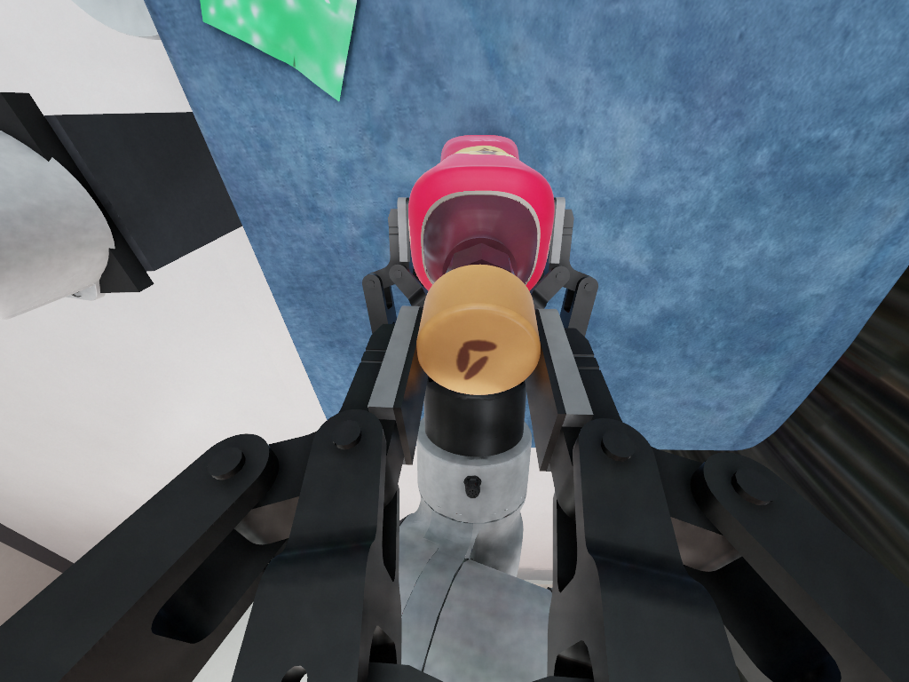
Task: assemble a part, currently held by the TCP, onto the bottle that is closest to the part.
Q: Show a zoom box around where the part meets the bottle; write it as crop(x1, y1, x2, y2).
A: crop(380, 180, 570, 370)
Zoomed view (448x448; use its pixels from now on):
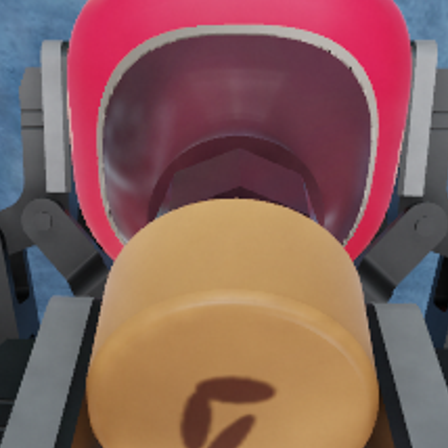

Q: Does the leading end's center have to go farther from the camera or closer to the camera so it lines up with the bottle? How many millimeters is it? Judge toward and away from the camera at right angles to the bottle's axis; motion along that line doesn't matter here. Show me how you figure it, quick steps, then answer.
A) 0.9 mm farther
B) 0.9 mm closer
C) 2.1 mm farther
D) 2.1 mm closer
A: Leading end at (231,312), bottle at (235,276)
Gap along the axis ≈ 12.7 mm
Pushed straight on, it lands at (231,262)
Its miss has a component of 14.0 px closer to the camera
Scale that way ≈ 6.72 px/mm
Offset = 14.0 / 6.72 = 2.1 mm
=> C

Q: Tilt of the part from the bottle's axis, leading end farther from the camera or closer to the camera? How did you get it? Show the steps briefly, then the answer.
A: If it were straight, the part would be seen about 31° from end-on
It's seen about 37° from end-on
Its tail end leans 37 - 31 = 6° farther from the camera, so its leading end points closer to the camera
=> Closer

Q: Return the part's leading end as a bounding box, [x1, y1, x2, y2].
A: [104, 197, 362, 404]

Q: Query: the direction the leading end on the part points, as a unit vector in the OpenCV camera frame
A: [0.07, -0.67, 0.74]

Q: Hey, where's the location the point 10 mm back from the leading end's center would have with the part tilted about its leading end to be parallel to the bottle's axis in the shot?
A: (231,360)

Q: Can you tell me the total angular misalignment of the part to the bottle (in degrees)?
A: 6

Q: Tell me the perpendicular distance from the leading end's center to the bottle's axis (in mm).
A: 2.1
